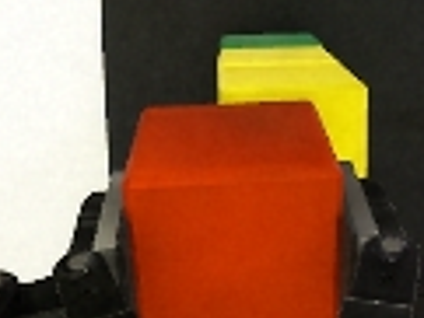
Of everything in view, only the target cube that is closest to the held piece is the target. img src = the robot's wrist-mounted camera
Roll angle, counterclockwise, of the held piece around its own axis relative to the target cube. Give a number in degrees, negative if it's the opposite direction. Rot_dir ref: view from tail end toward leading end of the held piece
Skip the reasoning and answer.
1
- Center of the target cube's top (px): [296, 158]
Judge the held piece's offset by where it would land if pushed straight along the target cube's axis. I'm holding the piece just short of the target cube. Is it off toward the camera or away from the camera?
It's off toward the camera.
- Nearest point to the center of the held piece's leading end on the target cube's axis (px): [305, 182]
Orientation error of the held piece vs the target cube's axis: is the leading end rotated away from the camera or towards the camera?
Towards
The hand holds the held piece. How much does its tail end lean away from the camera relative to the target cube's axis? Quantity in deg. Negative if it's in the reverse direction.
8
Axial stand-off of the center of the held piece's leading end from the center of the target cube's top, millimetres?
Unclear at this size: probably 22 to 46 mm. A closer look would help.
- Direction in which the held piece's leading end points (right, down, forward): [-0.04, -0.36, 0.93]
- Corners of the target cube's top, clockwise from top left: [221, 90], [367, 86], [364, 221], [226, 227]
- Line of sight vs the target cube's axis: 17°
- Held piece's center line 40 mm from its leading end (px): [235, 249]
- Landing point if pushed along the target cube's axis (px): [230, 155]
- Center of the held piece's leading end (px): [231, 179]
